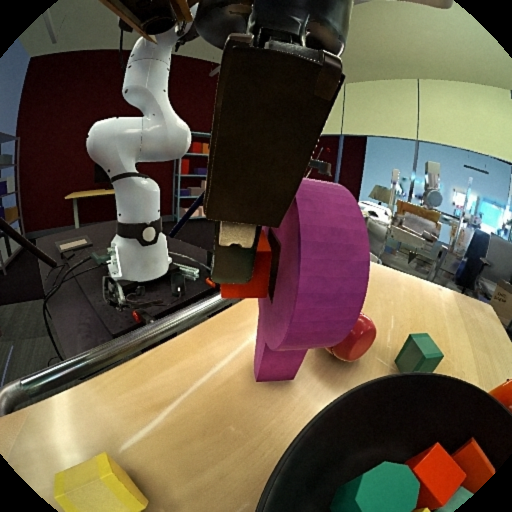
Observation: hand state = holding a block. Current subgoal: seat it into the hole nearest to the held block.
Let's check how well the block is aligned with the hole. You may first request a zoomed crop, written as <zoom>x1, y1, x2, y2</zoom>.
<zoom>190, 190, 340, 340</zoom>
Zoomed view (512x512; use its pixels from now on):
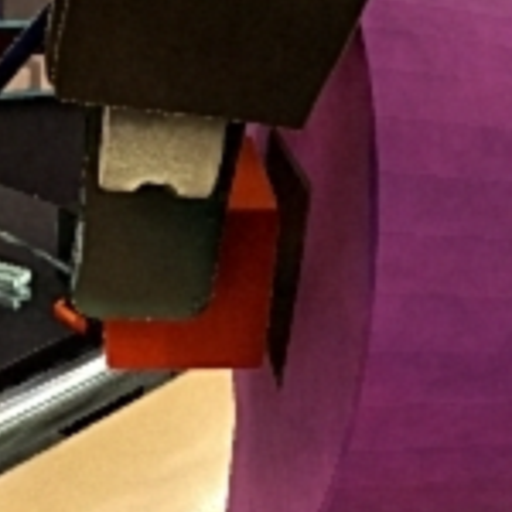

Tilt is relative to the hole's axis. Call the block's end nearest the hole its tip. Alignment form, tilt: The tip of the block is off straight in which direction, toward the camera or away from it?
The tip is off straight by 2° toward the camera.

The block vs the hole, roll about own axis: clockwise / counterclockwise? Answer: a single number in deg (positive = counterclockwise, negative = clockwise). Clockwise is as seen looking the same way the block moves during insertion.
-5

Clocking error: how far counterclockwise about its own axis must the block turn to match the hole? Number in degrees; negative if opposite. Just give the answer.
5

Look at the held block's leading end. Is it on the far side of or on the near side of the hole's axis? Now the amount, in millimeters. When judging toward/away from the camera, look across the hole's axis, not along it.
Unclear from this view: somewhere between 7.0 mm to the near side and 6.0 mm to the far side. A closer look or another angle would help.

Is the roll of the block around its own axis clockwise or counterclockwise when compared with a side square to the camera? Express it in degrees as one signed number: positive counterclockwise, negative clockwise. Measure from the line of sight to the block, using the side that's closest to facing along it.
-30

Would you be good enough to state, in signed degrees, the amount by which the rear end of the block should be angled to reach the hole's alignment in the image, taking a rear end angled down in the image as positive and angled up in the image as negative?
-3°
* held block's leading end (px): [259, 247]
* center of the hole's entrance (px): [275, 247]
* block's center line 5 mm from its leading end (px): [232, 247]
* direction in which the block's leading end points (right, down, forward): [0.99, 0.00, 0.11]
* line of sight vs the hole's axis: 78°
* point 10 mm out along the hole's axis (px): [220, 244]
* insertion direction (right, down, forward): [0.99, 0.05, 0.14]
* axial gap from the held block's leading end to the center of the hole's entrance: 2.5 mm
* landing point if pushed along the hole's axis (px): [272, 247]
